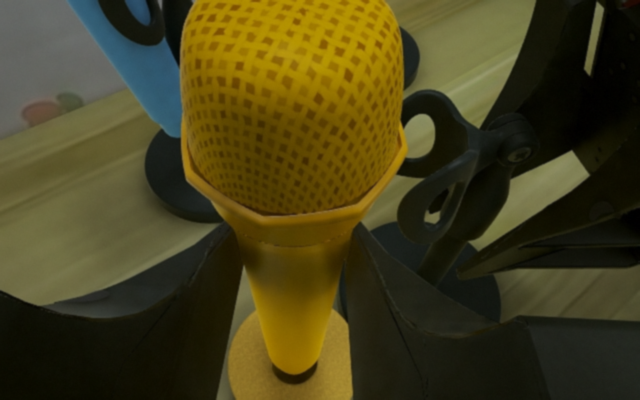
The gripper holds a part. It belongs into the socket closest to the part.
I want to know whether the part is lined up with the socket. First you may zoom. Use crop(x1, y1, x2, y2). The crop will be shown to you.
crop(250, 270, 380, 400)
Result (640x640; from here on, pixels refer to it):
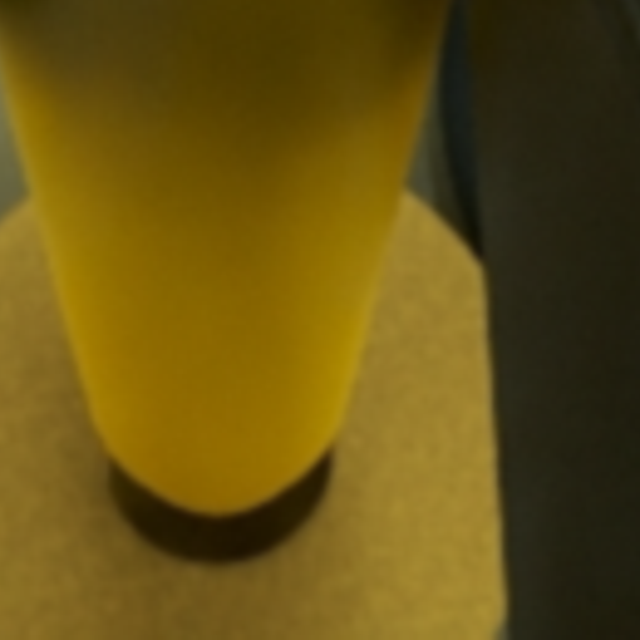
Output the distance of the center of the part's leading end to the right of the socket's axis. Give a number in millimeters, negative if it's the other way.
0.1
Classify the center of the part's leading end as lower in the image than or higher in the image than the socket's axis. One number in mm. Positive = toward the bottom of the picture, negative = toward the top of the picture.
-2.4
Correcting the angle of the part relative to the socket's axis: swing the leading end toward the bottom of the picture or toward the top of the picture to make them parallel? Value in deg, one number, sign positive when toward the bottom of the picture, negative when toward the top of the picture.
0
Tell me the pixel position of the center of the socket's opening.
(218, 439)
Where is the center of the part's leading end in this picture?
(219, 411)
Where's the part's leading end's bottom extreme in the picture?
(215, 516)
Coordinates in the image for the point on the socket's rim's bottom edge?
(214, 564)
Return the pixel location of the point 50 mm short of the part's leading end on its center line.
(218, 288)
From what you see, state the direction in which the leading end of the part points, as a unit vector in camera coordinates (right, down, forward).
[-0.05, 0.54, 0.84]
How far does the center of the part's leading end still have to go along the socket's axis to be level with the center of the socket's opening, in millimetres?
Unclear from nearly end-on: about 0 to 16 mm. A look from the side would help.
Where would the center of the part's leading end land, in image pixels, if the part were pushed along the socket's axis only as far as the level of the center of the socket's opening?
(219, 419)
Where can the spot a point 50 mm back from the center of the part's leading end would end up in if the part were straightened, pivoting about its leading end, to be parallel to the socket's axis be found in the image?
(215, 288)
